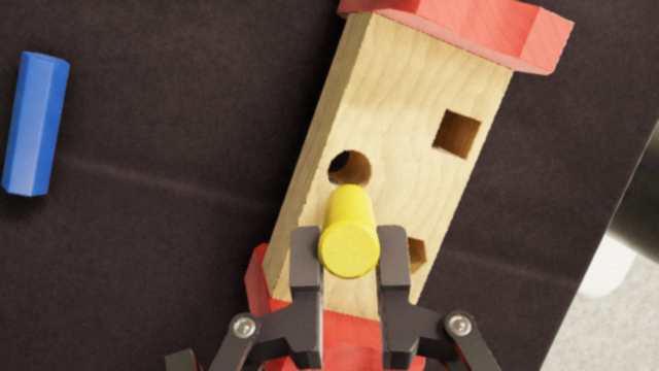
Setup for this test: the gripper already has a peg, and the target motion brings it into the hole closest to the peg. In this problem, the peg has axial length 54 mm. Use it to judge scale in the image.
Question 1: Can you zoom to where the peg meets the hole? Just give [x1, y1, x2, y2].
[250, 110, 460, 320]
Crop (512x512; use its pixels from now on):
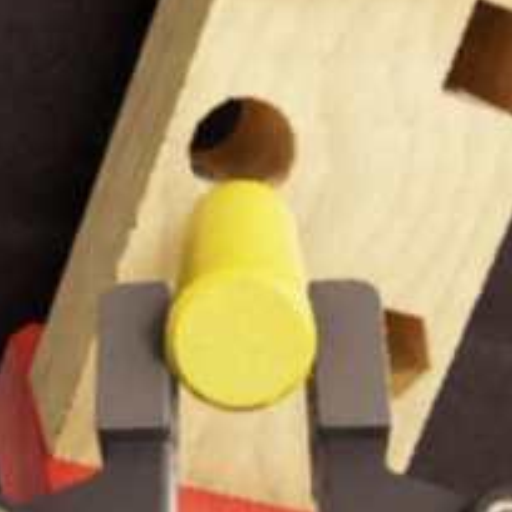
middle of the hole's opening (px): (242, 152)
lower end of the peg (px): (240, 232)
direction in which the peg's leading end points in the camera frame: [0.04, -0.17, 0.98]
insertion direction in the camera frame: [-0.23, -0.28, 0.93]
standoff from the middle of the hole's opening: 6.5 mm
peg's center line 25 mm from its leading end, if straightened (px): (293, 295)
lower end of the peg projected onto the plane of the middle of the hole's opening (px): (229, 218)
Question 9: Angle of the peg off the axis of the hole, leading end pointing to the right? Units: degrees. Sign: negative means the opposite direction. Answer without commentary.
15
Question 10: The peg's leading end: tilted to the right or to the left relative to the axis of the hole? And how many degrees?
15° right
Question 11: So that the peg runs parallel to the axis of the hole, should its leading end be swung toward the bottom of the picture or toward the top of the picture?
up
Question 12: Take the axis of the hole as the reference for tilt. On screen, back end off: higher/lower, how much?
Higher, 7°
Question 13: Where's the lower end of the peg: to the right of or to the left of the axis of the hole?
left
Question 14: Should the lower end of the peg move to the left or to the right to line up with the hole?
right
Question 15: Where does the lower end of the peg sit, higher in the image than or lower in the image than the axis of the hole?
lower
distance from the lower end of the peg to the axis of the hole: 10.3 mm
